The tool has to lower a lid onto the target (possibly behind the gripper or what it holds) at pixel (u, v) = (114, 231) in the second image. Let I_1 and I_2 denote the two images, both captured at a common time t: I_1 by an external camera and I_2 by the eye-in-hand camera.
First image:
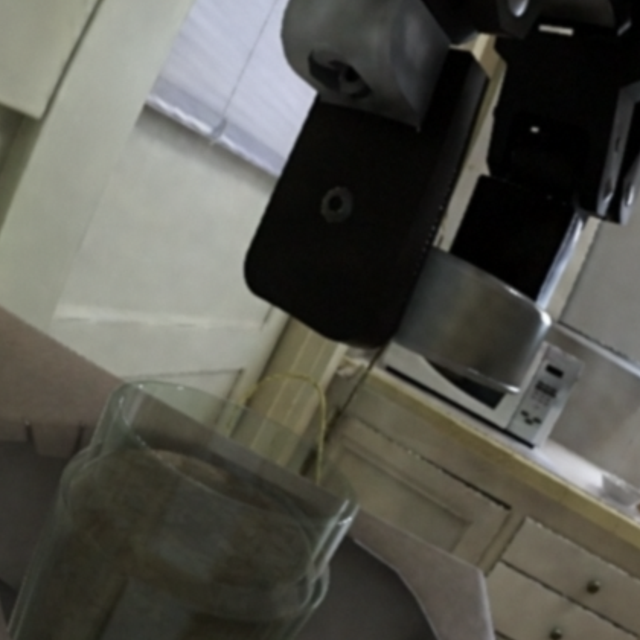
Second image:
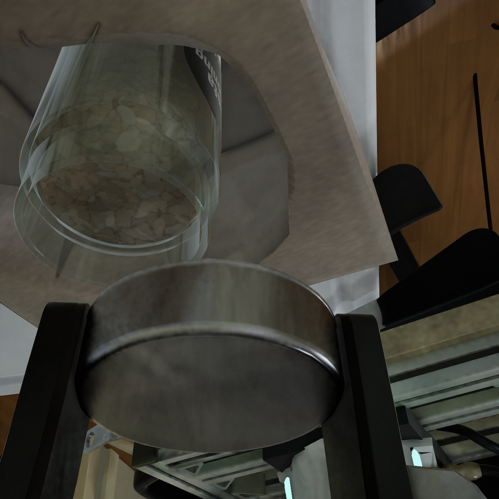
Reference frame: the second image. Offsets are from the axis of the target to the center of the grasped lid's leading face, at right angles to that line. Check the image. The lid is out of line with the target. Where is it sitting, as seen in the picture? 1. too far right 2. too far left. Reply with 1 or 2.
1

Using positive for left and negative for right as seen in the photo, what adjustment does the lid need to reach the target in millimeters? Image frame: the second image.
+20.3 mm

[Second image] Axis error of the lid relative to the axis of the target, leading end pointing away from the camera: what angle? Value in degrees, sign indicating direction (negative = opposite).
-1

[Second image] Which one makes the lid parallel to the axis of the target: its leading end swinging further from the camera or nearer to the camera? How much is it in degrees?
further, 1°

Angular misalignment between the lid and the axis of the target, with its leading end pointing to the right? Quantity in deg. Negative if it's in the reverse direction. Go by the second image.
+1

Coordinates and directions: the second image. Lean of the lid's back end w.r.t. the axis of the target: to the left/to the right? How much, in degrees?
left, 1°

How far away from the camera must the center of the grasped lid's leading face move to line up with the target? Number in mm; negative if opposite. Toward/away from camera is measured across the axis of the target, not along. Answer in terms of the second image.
-0.8

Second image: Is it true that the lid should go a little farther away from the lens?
No

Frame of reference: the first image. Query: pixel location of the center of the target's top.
(238, 443)

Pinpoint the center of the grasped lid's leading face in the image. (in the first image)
(393, 330)

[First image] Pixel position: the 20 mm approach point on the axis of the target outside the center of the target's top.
(299, 316)

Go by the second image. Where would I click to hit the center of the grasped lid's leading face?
(212, 337)

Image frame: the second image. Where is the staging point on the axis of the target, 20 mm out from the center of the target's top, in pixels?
(99, 312)

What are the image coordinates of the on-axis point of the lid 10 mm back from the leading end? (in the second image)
(210, 388)

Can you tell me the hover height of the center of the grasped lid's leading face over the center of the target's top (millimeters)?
23.0 mm

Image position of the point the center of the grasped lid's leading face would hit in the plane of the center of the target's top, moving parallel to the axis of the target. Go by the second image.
(213, 244)

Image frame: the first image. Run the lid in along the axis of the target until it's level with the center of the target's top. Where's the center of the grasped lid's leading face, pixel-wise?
(330, 455)
